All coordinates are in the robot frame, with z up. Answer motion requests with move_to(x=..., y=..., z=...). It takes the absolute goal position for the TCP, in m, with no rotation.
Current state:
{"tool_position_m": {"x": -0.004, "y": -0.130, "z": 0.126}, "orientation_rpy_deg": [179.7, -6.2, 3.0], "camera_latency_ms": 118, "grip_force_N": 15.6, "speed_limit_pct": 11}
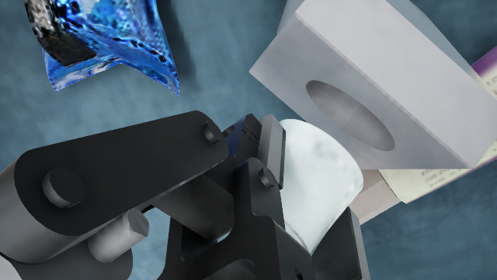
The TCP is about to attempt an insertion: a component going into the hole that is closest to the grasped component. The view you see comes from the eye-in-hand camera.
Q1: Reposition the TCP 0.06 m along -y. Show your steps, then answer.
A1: Now at {"x": -0.004, "y": -0.130, "z": 0.126}
Move by {"x": 0.000, "y": -0.060, "z": 0.000}
x: -0.004 + 0.000 = -0.004
y: -0.130 - 0.060 = -0.190
z: 0.126 + 0.000 = 0.126
Answer: move_to(x=-0.004, y=-0.190, z=0.126)
